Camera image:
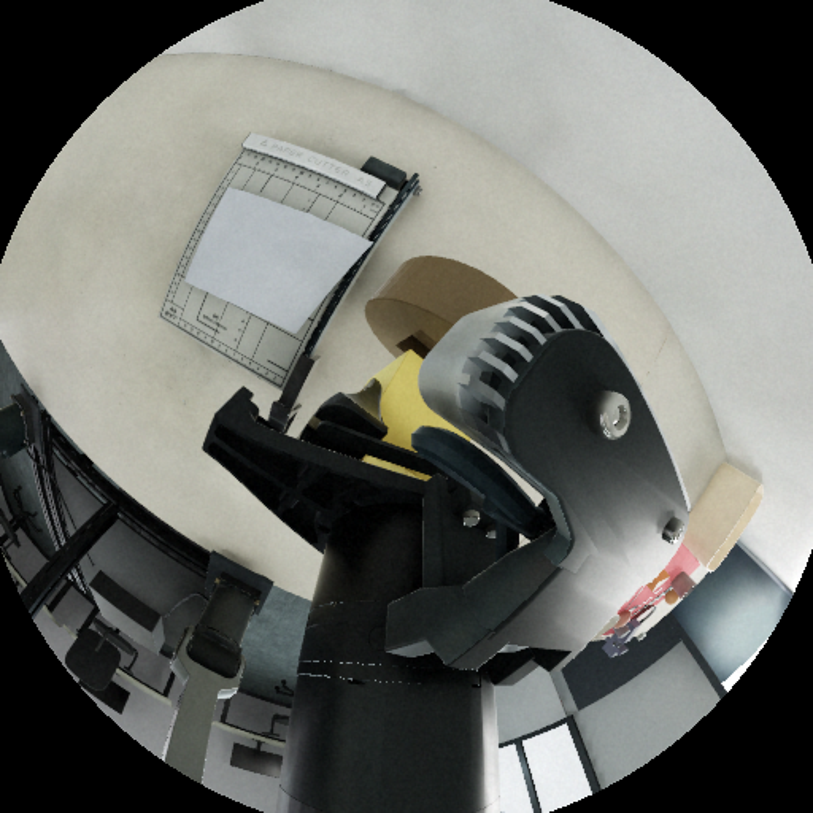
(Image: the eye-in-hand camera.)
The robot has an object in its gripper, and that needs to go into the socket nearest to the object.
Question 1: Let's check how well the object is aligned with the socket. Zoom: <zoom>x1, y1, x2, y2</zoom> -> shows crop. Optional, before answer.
<zoom>330, 260, 550, 480</zoom>
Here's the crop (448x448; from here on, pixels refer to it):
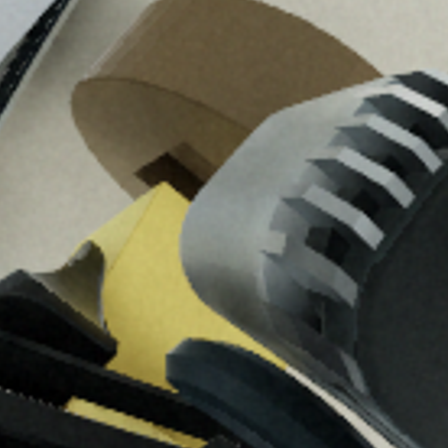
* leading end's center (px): [187, 271]
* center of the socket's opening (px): [225, 217]
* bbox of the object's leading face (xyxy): [78, 179, 311, 337]
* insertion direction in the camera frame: [0.58, -0.81, 0.13]
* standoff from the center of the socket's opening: 22.6 mm
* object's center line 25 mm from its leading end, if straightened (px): [142, 333]
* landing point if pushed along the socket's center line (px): [225, 217]
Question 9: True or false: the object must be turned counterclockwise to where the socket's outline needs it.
True
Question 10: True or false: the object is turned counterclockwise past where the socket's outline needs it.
False
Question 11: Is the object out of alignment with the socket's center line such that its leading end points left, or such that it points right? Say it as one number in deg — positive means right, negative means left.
-8
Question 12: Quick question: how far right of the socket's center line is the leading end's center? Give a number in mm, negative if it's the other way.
0.1
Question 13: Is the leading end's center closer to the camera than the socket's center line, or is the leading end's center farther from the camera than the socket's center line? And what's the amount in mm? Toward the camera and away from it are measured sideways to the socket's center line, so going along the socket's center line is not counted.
Unclear from this view: somewhere between 10.0 mm closer and 6.0 mm farther. I'd look again from closer, or from another side.
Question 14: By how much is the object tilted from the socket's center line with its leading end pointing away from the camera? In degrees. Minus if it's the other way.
20
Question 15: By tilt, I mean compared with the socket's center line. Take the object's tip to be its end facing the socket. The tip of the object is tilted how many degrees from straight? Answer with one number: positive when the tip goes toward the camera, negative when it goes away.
-20°
